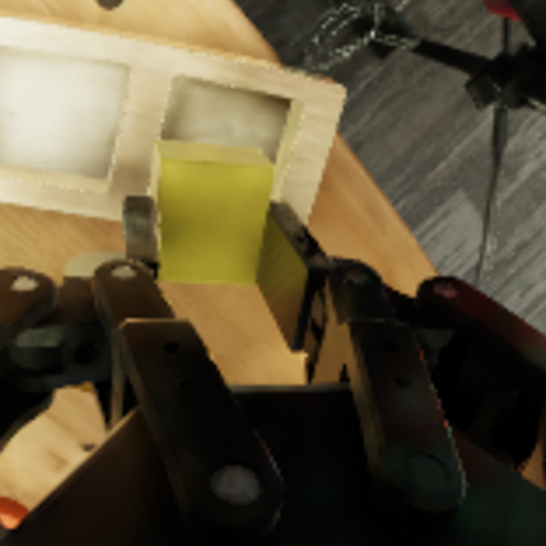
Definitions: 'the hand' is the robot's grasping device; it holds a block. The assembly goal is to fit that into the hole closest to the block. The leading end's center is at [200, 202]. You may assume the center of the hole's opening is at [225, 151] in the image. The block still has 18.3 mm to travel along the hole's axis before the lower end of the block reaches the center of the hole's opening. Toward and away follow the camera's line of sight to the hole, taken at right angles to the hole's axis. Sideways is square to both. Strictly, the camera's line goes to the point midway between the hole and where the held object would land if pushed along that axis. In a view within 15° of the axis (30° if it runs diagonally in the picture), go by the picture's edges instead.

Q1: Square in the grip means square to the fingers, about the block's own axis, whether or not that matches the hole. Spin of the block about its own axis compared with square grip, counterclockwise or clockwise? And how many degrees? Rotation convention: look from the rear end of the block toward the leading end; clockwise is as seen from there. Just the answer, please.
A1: clockwise, 2°

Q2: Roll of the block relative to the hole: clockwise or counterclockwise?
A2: counterclockwise

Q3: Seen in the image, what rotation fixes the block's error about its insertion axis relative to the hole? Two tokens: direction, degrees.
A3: clockwise 7

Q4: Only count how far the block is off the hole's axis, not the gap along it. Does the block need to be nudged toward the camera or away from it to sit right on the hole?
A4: Toward it

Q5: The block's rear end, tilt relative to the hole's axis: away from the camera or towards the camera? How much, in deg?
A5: 0°

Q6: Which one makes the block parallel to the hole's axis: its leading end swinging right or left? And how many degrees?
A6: right, 1°
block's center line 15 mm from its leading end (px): [210, 223]
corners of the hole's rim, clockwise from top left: [173, 72], [305, 101], [270, 223], [144, 200]
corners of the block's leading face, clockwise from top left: [154, 139], [260, 147], [242, 260], [142, 254]
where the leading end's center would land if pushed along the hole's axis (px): [191, 179]
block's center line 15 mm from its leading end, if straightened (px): [210, 223]
